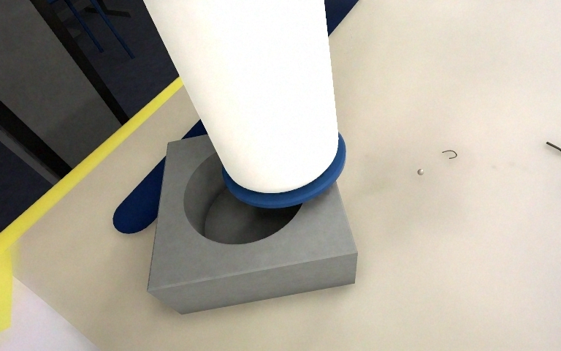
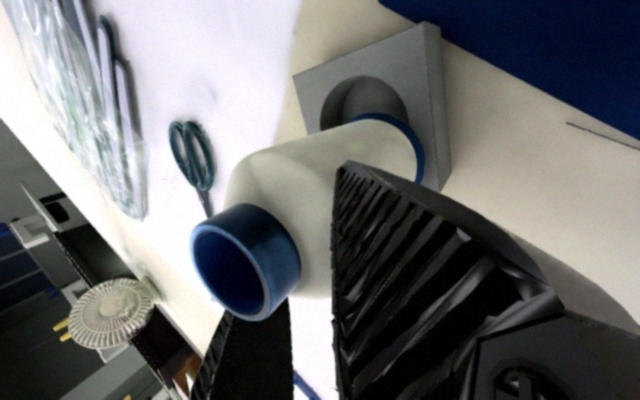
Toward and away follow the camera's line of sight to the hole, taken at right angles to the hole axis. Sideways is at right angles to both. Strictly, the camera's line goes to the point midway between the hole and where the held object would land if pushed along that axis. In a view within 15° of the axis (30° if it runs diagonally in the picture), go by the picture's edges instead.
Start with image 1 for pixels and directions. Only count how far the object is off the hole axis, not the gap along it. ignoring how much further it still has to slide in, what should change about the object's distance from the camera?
make it closer

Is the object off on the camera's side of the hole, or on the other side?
the other side

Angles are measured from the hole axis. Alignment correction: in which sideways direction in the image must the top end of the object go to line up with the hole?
Right

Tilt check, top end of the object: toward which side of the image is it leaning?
Left

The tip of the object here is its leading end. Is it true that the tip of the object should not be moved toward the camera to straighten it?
Yes

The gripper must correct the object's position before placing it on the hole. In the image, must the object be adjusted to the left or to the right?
To the left
